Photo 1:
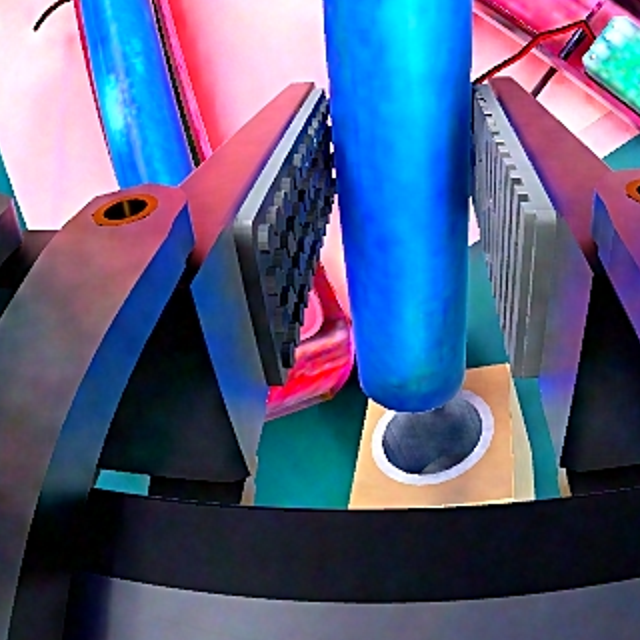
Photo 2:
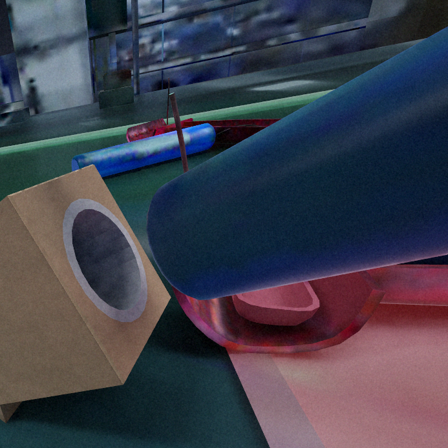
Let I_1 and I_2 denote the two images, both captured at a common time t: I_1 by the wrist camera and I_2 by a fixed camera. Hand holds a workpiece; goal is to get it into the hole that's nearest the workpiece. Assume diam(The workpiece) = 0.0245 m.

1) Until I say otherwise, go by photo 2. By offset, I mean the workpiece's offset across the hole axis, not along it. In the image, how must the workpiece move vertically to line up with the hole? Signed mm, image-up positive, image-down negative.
+3.7 mm
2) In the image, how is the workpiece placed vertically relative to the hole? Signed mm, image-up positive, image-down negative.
-3.7 mm
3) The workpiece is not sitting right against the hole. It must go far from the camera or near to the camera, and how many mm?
Near to the camera, by 1.3 mm.
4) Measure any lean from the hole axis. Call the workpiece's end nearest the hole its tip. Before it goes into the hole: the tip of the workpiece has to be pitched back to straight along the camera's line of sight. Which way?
Toward the lens
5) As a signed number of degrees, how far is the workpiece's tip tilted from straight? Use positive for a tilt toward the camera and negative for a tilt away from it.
-14°
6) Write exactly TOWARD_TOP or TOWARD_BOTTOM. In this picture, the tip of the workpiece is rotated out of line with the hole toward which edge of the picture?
TOWARD_TOP
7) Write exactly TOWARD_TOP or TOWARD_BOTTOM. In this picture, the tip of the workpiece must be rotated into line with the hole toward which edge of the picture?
TOWARD_BOTTOM
